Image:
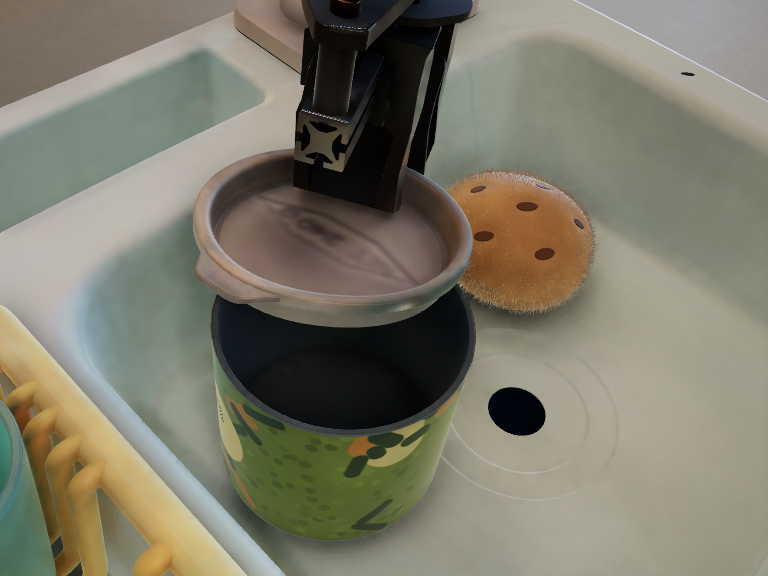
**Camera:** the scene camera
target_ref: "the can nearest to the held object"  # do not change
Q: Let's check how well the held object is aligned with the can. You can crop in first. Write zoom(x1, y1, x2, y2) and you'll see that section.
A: zoom(110, 40, 560, 490)
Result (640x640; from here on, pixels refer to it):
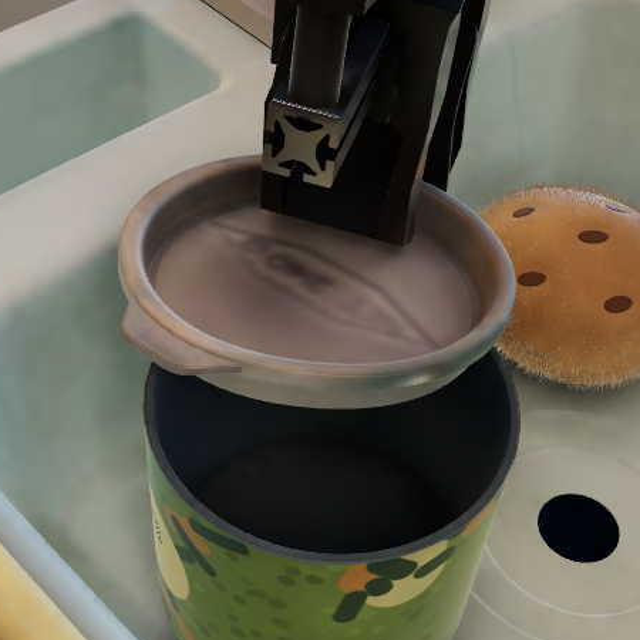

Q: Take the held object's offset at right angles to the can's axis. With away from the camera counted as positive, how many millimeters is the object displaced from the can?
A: 12.8 mm

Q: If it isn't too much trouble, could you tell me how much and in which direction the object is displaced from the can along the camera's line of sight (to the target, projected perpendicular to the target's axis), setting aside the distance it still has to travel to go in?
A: 12.8 mm away from the camera

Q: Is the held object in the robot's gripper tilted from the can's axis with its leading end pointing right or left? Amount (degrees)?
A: left, 2.4 degrees

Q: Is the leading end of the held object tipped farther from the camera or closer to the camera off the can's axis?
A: closer

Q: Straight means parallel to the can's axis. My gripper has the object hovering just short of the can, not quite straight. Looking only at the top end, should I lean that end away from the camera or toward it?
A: Toward the camera.

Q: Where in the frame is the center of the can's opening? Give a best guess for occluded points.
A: (335, 397)

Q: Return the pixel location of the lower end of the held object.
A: (314, 296)

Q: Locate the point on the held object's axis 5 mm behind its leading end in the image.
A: (318, 272)

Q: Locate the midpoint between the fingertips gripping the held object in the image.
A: (356, 203)

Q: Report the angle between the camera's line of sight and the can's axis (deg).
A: 38.5 degrees

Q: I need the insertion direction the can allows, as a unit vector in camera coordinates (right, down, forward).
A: [-0.11, 0.65, 0.75]

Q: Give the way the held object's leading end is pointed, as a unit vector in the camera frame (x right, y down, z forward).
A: [-0.16, 0.78, 0.61]

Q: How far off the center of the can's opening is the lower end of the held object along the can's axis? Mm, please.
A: 10.4 mm

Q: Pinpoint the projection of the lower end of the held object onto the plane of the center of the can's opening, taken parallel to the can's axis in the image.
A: (311, 337)

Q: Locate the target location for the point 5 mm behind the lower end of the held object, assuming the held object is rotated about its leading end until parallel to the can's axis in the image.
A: (316, 275)
